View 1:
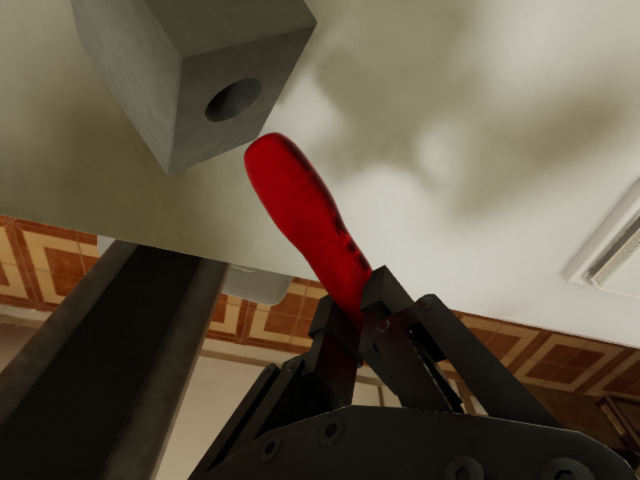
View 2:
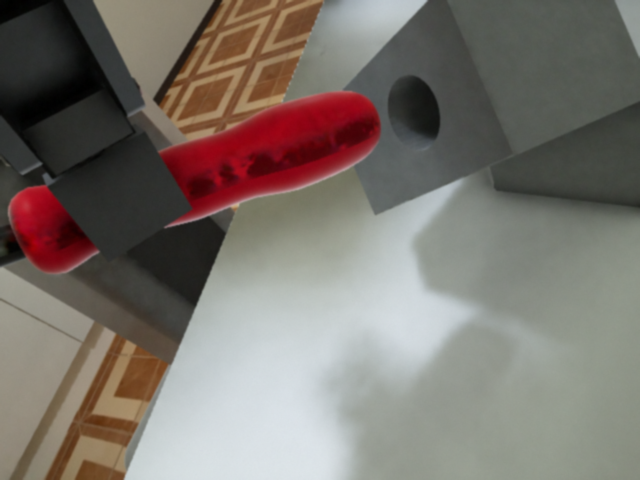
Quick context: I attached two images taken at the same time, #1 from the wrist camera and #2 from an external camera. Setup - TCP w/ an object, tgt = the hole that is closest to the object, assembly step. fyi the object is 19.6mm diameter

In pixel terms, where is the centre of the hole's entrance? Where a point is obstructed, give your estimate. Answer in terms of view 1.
(234, 101)
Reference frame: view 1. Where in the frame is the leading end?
(259, 140)
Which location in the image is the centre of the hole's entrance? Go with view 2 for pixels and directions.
(412, 113)
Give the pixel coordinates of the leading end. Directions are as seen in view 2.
(369, 119)
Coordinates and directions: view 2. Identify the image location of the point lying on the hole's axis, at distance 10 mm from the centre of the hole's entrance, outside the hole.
(383, 123)
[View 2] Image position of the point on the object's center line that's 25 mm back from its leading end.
(283, 149)
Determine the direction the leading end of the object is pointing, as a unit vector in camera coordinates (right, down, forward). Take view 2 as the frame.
[0.83, -0.37, 0.41]
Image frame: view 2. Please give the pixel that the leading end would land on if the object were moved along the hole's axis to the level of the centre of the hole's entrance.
(414, 105)
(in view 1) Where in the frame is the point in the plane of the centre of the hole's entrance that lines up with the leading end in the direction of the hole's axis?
(231, 98)
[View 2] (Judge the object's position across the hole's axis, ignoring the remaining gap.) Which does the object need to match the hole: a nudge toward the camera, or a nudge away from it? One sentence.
It needs a nudge away from the camera.
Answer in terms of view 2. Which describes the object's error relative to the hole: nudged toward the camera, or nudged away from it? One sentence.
It's nudged toward the camera.
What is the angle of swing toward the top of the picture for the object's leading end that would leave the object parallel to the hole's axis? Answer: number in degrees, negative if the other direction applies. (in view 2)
-1
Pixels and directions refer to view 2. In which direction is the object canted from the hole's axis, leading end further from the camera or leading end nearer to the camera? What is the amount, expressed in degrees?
1° nearer
